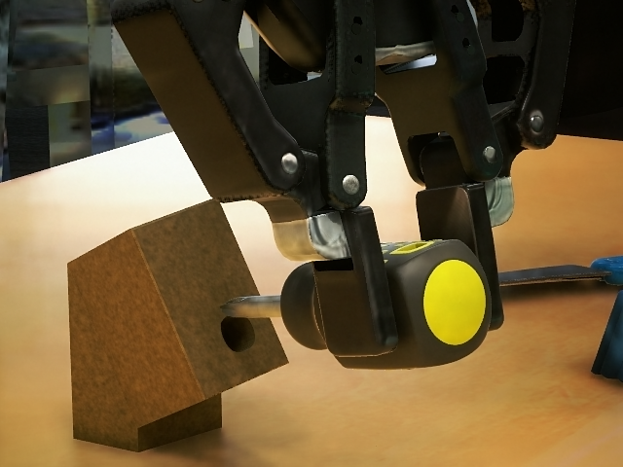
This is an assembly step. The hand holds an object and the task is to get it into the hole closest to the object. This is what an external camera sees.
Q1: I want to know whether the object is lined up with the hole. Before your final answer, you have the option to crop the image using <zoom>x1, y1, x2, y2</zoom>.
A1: <zoom>70, 240, 280, 450</zoom>
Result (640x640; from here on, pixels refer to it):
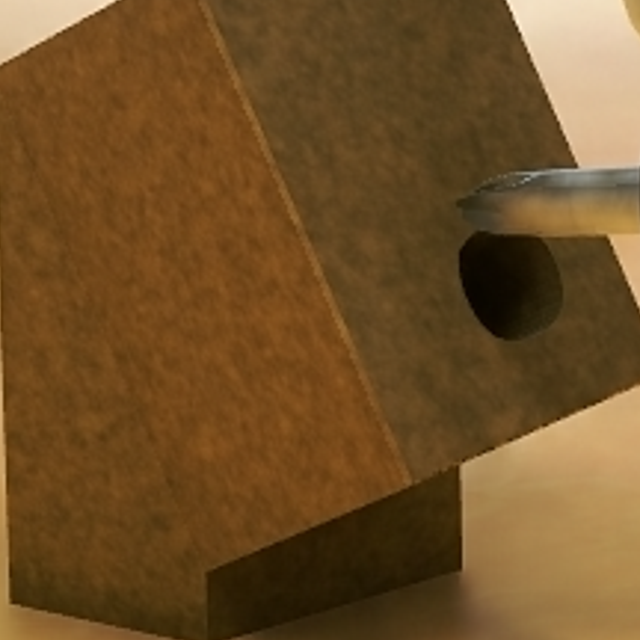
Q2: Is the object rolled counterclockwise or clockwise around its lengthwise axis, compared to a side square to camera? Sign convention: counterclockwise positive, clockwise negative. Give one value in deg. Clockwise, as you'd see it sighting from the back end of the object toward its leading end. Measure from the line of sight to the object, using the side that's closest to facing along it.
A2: +28
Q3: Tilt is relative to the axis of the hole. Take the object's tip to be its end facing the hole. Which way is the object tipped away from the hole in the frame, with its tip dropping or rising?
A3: rising
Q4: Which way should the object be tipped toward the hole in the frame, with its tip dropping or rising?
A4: dropping
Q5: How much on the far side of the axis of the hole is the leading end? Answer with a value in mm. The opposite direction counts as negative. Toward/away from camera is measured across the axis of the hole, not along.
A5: -8.8
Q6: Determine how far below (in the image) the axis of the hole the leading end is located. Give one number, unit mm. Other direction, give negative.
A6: -8.1
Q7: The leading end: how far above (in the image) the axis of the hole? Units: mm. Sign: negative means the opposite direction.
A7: +8.1
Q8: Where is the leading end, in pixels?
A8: (467, 206)
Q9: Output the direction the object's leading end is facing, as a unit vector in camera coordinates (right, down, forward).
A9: [-0.63, 0.04, 0.78]
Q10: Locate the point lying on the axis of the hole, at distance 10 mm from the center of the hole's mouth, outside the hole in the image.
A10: (568, 254)
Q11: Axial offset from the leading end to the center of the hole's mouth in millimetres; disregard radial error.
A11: 10.4 mm
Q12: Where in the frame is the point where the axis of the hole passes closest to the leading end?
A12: (571, 253)
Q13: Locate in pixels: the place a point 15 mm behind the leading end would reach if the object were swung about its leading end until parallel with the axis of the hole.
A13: (557, 163)
